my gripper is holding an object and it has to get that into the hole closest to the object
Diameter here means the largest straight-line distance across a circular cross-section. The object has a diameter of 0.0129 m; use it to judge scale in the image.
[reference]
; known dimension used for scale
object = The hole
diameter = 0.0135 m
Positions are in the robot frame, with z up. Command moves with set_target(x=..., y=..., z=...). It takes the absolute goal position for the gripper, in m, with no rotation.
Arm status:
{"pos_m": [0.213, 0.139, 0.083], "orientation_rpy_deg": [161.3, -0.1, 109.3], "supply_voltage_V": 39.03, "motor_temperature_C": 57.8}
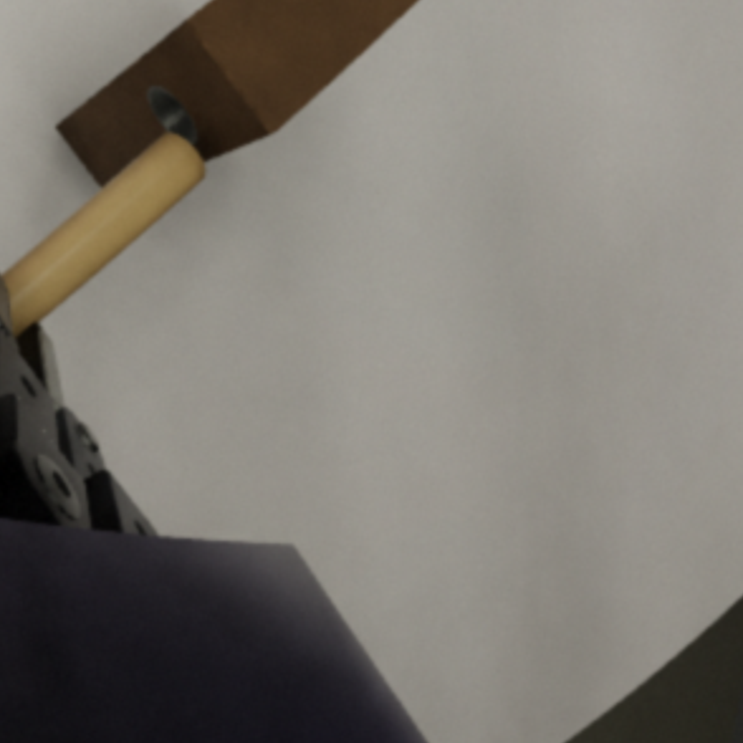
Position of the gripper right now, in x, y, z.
[0.213, 0.139, 0.083]
